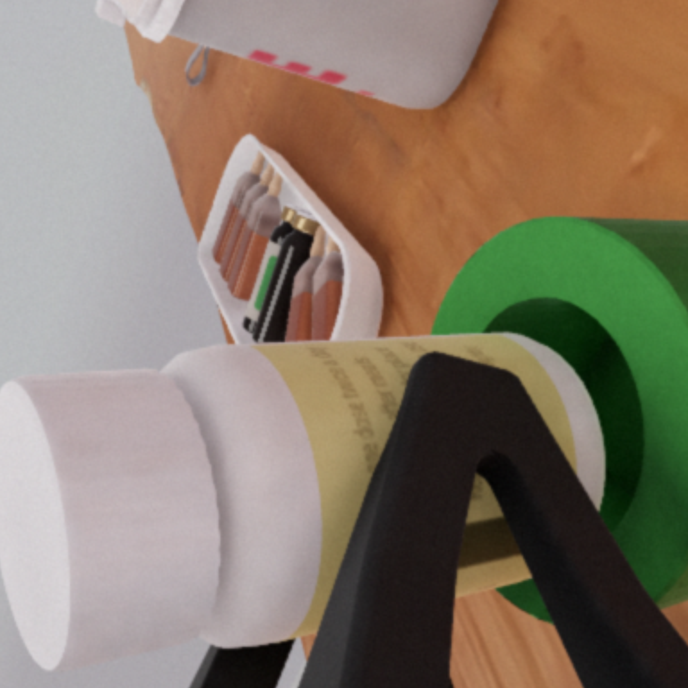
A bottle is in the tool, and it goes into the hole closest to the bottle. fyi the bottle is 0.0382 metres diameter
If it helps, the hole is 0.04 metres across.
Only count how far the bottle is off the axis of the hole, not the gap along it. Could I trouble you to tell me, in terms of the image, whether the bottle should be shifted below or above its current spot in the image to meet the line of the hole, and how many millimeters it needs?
Above, 3.6 mm

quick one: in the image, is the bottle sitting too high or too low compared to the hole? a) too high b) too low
b

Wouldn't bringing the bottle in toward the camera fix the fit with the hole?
Yes

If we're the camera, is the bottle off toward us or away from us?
away from us
